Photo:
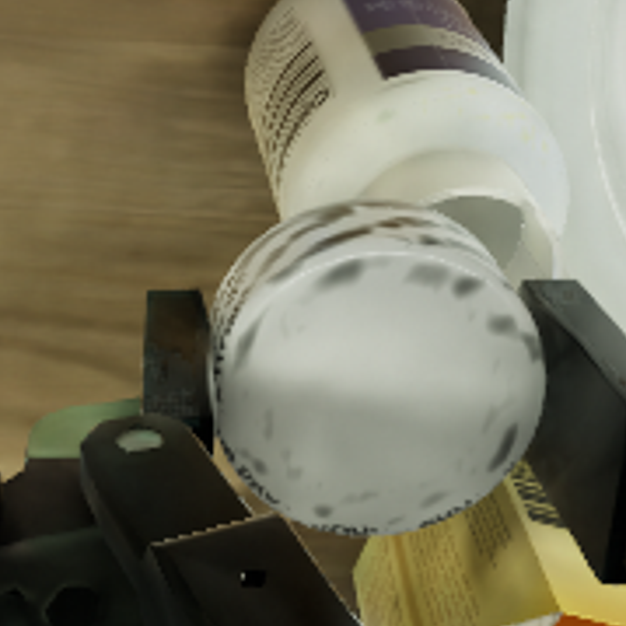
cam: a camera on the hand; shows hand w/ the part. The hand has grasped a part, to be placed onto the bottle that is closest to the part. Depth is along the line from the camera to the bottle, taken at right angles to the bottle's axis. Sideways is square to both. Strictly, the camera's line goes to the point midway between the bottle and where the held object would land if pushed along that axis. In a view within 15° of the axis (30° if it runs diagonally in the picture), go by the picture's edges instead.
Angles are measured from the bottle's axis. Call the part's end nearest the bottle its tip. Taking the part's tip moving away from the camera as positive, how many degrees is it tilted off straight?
8.7°
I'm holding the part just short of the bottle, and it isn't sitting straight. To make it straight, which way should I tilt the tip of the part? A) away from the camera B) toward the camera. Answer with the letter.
B
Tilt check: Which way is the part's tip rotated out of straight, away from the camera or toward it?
The tip is rotated 8.7° away from the camera.
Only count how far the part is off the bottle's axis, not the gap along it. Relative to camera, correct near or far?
Far
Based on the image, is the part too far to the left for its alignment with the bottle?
Yes
